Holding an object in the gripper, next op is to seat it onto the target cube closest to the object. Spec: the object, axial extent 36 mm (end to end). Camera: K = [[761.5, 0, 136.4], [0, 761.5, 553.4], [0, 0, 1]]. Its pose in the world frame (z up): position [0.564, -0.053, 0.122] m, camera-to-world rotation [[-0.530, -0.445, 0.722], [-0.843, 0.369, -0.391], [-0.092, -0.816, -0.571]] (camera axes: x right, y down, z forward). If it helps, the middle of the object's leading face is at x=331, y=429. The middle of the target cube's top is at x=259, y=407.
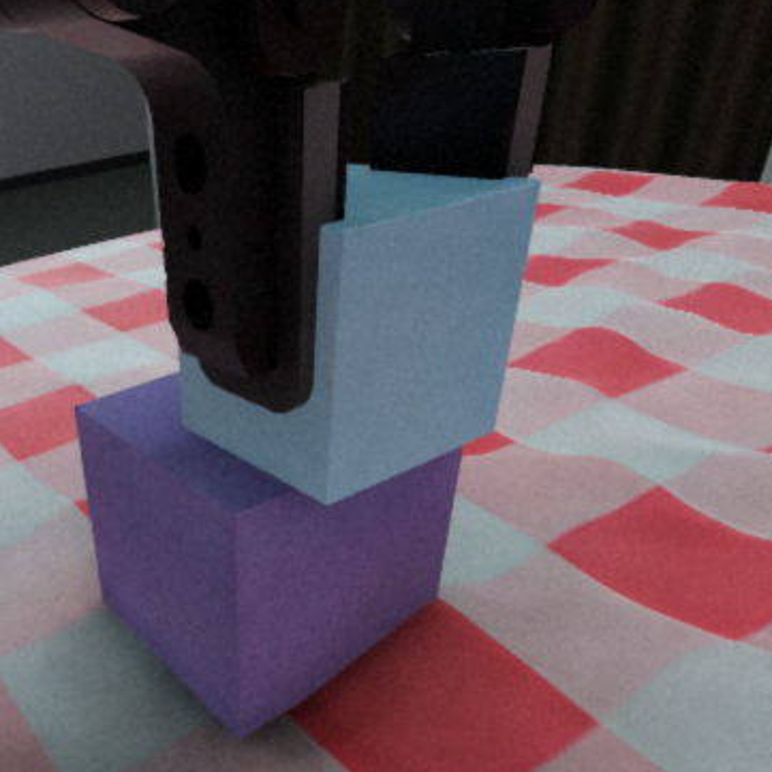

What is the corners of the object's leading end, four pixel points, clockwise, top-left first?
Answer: x=182, y=426, x=334, y=372, x=495, y=432, x=327, y=507
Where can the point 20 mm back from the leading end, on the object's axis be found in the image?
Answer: x=338, y=306
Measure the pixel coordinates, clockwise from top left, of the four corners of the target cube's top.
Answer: x=70, y=406, x=275, y=337, x=472, y=408, x=234, y=513
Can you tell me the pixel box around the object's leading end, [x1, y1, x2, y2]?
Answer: [182, 372, 495, 507]
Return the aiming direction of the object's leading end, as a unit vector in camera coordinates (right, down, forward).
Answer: [0.09, 0.83, 0.56]
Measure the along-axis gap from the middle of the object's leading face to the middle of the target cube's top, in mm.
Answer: 2
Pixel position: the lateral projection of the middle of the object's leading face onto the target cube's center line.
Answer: x=259, y=398
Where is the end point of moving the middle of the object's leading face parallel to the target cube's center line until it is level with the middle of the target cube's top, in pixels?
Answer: x=330, y=439
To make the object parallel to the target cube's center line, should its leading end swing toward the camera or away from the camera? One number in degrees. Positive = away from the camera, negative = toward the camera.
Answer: 1
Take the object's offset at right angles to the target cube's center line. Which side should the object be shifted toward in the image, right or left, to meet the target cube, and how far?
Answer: Left, 12 mm
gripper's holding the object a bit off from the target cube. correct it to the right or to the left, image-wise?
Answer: to the left
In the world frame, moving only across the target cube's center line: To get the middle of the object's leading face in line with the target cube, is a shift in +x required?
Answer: Yes
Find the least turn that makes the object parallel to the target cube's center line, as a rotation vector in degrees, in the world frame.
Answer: [-1, -1, 0]
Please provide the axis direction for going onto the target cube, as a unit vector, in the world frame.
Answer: [0.00, 0.00, -1.00]
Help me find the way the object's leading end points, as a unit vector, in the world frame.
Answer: [-0.01, 0.01, -1.00]
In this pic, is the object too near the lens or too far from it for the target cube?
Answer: Too near
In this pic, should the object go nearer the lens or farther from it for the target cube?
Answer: Farther
